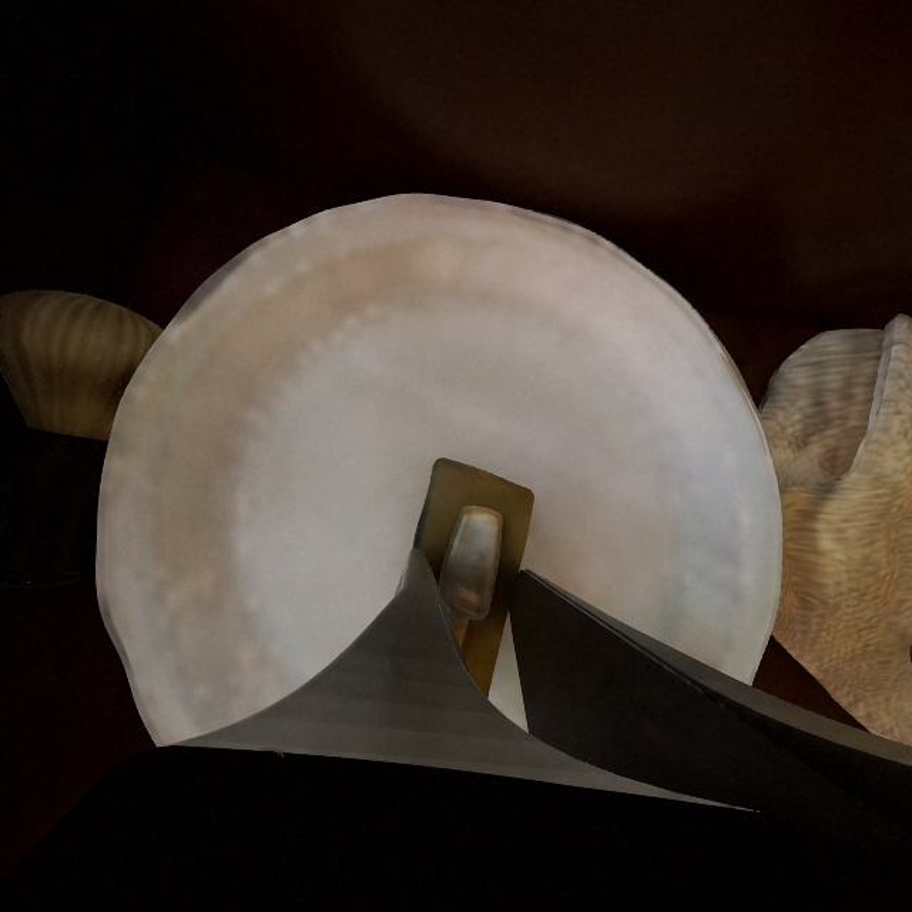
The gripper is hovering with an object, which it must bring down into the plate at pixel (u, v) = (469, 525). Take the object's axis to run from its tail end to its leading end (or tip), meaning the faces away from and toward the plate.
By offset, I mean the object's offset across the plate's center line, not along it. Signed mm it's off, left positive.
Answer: 6 mm
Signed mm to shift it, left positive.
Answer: -6 mm
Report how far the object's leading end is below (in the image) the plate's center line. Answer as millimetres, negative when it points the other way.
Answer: 16
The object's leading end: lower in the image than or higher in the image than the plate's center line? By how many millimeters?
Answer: Lower, 16 mm
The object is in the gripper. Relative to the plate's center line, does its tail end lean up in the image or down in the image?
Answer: Down
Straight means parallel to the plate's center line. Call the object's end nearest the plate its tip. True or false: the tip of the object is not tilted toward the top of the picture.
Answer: False
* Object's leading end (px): (459, 586)
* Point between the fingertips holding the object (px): (465, 568)
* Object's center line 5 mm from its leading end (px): (463, 592)
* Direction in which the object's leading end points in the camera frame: [-0.18, -0.06, 0.98]
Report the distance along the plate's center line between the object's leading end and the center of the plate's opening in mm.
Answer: Hard to tell from nearly end-on: roughly 19 to 35 mm. A look from the side would settle it.
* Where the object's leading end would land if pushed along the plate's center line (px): (451, 570)
